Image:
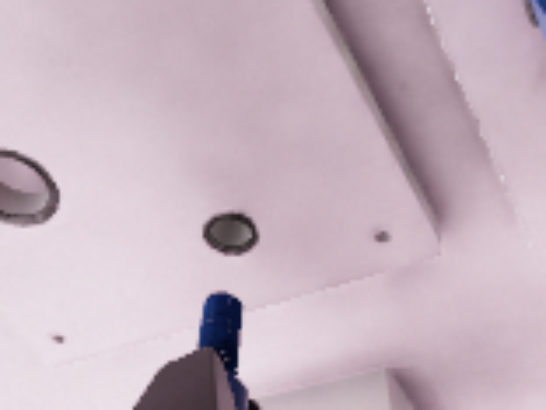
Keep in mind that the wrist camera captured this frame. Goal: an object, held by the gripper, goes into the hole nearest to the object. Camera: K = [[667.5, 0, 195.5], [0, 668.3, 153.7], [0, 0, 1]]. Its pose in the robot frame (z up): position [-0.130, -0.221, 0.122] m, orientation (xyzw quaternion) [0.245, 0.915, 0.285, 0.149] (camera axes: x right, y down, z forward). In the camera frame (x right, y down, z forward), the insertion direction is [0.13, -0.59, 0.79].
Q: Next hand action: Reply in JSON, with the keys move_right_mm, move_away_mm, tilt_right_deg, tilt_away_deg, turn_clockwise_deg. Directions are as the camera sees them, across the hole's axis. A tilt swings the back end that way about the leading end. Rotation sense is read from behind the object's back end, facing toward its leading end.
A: {"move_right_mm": -0.4, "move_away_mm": -3.7, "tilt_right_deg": 0, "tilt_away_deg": 1, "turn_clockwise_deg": 0}

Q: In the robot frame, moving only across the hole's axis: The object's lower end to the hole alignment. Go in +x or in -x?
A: -x

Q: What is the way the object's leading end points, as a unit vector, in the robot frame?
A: [0.02, 0.01, -1.00]

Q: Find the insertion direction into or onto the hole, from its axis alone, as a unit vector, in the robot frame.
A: [0.00, 0.00, -1.00]

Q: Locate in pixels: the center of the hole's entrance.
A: (230,233)

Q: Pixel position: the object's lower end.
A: (223,304)

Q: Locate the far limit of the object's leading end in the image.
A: (221,318)

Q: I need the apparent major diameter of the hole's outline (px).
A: 41 px

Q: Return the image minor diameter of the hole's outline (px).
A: 29 px

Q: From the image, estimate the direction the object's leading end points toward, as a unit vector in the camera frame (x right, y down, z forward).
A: [0.12, -0.58, 0.81]

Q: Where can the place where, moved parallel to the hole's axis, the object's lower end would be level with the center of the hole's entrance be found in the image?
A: (230,246)
